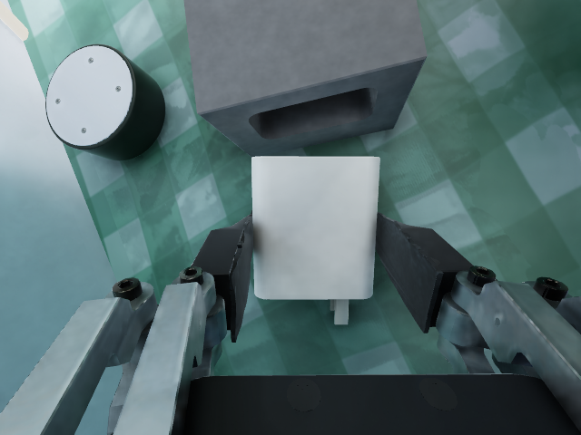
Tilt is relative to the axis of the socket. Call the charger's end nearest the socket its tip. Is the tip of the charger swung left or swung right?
It's swung right.

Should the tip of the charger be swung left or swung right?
It should be swung left.

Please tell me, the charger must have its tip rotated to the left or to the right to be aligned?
To the left.

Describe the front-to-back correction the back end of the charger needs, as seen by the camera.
Leaning toward the camera

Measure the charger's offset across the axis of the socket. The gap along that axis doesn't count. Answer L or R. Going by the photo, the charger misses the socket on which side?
L

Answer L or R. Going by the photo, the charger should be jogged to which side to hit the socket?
R

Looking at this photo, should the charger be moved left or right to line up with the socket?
It should be moved right.
